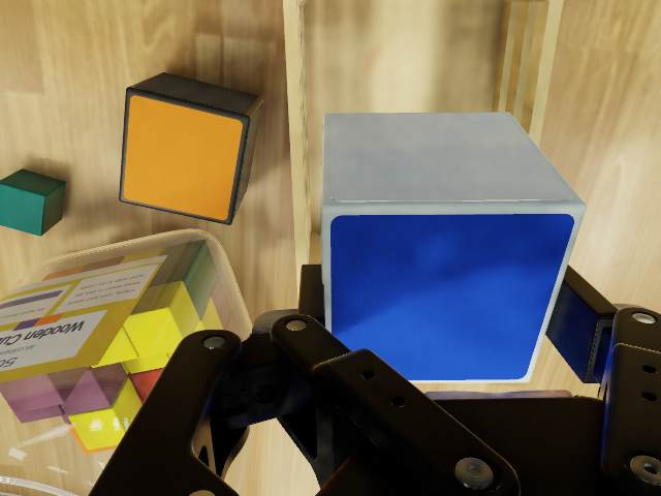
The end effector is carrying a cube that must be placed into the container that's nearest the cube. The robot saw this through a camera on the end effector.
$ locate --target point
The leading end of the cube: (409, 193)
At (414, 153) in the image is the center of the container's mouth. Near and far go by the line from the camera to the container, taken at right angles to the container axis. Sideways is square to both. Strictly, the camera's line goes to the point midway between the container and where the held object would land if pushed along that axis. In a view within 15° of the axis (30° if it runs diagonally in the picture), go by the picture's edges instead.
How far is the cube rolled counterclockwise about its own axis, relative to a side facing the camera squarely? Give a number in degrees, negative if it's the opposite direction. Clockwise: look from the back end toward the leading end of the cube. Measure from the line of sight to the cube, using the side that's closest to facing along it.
-18

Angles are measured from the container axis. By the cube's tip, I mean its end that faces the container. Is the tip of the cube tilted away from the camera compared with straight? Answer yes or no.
no

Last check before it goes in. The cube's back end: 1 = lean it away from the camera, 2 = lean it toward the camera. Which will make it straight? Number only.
2

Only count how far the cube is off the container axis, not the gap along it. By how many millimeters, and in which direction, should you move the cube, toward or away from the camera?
8.2 mm toward the camera

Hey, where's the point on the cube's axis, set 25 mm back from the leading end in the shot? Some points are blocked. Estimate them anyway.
(417, 225)

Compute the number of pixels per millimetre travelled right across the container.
2.3

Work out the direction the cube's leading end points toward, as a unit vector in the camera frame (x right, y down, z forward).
[0.00, -0.57, 0.82]

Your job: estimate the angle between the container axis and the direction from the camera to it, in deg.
18

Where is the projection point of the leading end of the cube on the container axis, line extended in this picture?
(421, 166)

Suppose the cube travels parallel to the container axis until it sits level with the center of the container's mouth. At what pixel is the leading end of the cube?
(402, 179)
